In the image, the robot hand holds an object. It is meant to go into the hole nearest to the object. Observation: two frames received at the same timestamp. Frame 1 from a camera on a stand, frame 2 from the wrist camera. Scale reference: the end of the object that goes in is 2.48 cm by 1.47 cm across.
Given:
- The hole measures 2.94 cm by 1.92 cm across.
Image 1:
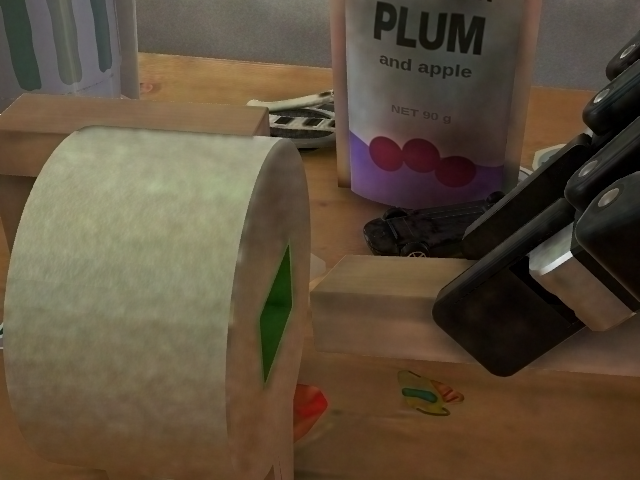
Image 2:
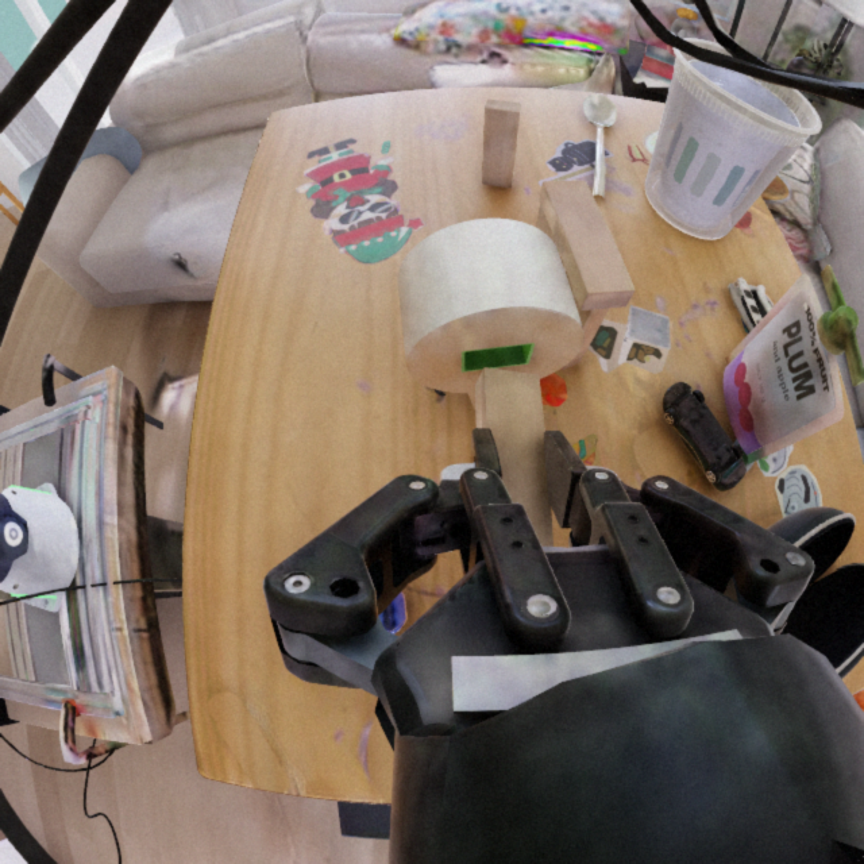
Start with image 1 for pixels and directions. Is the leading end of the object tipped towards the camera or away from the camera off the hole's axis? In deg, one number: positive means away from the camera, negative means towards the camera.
11
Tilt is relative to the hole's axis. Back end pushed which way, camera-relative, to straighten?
Away from the camera.
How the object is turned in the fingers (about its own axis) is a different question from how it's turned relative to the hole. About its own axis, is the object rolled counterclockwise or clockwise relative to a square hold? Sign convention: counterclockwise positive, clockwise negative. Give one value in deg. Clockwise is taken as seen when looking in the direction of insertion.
-10
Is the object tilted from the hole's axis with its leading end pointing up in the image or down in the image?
down
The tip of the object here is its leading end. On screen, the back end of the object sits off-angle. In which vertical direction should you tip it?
Down
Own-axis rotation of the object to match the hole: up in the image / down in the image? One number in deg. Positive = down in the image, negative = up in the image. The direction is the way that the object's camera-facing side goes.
14
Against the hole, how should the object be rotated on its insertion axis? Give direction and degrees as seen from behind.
Anticlockwise 14°
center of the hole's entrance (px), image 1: [277, 311]
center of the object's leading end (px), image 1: [330, 301]
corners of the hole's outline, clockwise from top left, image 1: [288, 243], [292, 305], [264, 384], [259, 318]
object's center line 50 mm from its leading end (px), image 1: [551, 314]
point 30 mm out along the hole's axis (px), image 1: [404, 324]
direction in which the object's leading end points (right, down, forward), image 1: [-0.93, -0.03, 0.36]
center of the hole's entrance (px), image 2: [497, 358]
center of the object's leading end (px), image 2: [506, 379]
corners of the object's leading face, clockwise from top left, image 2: [483, 366], [539, 374], [527, 391], [474, 384]
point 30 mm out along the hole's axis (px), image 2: [509, 420]
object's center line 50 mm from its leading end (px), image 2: [513, 490]
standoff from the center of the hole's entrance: 12 mm
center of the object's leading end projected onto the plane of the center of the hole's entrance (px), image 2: [501, 354]
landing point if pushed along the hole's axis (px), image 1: [278, 296]
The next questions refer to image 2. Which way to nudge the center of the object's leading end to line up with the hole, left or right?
left
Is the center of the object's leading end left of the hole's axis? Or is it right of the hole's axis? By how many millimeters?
right, 2 mm
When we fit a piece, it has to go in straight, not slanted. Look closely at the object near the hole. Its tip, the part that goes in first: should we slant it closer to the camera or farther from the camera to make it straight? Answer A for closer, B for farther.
A
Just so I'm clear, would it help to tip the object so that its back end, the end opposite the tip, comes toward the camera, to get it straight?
No
